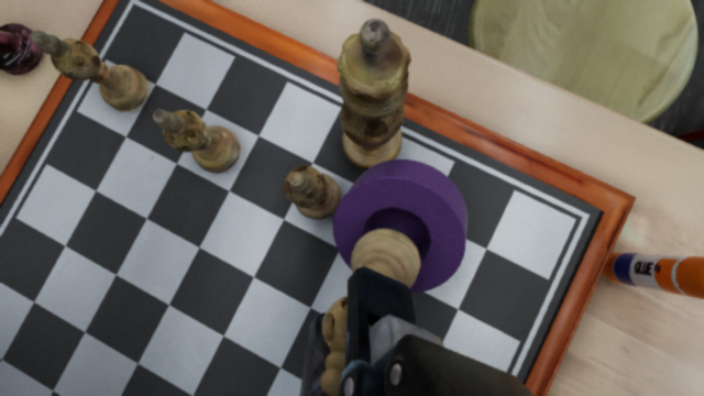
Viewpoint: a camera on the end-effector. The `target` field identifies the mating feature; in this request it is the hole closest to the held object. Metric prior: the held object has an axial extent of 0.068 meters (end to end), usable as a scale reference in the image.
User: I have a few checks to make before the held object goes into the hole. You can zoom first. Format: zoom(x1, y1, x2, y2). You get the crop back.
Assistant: zoom(240, 76, 560, 396)
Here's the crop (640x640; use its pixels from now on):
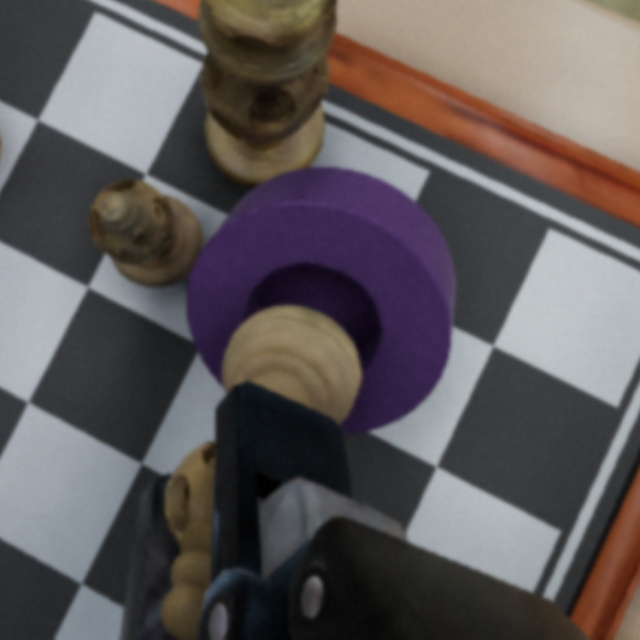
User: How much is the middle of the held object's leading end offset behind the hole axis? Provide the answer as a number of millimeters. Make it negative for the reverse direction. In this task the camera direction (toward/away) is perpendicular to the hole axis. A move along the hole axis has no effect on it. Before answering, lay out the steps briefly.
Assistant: Leading end at (295, 361), hole at (311, 327)
Gap along the axis ≈ 10.0 mm
Pushed straight in, it lands at (304, 337)
Its miss has a component of 11.9 px away from the viewer
Scale that way ≈ 3.74 px/mm
Offset = 11.9 / 3.74 = 3.2 mm
Final answer: 3.2
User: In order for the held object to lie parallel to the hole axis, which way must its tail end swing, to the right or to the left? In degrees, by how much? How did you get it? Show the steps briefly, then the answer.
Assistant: Leading end at (295, 361)
50 mm back along its center line: (220, 535)
If it were straight, that would be at (225, 536)
The difference has a component of 4.4 px to the left
At about 6.43 px/mm, that's 4.4 / 6.43 = 0.7 mm
Its tail end leans asin(0.7 / 50) = 1° that way, so its leading end points to the right
Final answer: 1° right
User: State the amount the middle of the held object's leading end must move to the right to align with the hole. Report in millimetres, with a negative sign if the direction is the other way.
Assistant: 0.5
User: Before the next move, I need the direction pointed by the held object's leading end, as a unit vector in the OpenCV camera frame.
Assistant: [0.31, -0.42, 0.85]
